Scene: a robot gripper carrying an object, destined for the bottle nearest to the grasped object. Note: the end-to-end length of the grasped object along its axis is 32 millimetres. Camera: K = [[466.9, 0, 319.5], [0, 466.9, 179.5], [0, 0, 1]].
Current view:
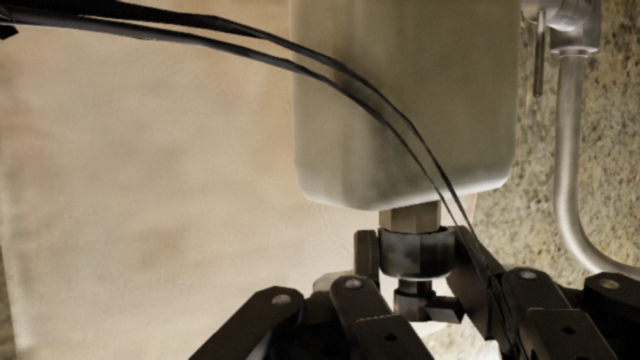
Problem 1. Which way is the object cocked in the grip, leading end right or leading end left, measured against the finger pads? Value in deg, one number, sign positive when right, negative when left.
3
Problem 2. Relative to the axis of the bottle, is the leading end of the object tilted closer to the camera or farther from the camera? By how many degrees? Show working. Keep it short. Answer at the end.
Leading end at [415, 227]
30 mm back along its center line: [414, 314]
If it were straight, that would be at [413, 311]
The difference has a component of 3.4 px closer to the camera
At about 1.27 px/mm, that's 3.4 / 1.27 = 2.7 mm
Its back end leans asin(2.7 / 30) = 5° that way, so its leading end points farther from the camera
=> Farther, 5 degrees
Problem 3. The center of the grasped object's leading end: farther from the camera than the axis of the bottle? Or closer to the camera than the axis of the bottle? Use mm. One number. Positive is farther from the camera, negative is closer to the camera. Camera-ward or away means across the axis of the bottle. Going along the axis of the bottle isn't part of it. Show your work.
Leading end at [415, 227], bottle at [409, 225]
Gap along the axis ≈ 2.1 mm
Pushed straight on, it lands at [415, 221]
Its miss has a component of 4.2 px farther from the camera
Scale that way ≈ 0.77 px/mm
Offset = 4.2 / 0.77 = 5.5 mm
=> 5.5
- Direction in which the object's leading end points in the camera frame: [0.00, -1.00, -0.08]
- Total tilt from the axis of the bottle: 5 degrees
